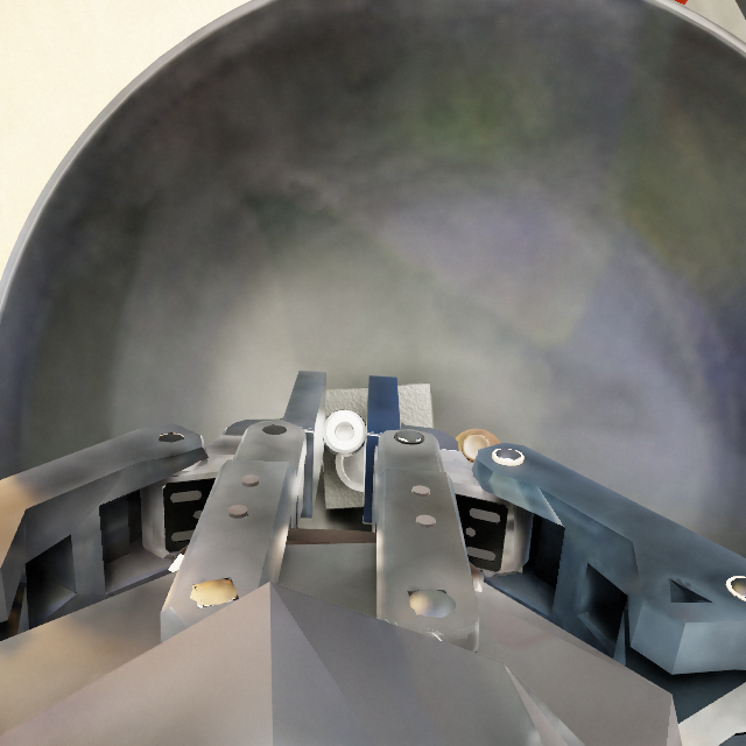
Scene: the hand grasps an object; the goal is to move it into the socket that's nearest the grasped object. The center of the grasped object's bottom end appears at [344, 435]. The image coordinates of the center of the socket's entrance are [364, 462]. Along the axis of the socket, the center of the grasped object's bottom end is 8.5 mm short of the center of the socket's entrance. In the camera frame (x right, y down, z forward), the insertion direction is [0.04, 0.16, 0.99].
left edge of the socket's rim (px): [340, 462]
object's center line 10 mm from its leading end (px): [344, 431]
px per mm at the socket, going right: 3.8
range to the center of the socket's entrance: 20.0 cm
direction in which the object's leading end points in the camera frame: [-0.04, 0.17, 0.99]
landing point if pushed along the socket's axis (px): [346, 437]
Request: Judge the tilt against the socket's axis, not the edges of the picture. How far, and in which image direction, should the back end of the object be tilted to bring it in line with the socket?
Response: 4° to the left
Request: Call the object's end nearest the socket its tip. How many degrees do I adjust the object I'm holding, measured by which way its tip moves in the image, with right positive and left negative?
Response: 4°
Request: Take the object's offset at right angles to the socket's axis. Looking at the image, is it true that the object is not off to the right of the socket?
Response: Yes
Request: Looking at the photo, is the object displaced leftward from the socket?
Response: Yes
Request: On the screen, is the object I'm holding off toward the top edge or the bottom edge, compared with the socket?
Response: top
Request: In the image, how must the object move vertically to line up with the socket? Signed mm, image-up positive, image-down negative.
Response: -6.5 mm
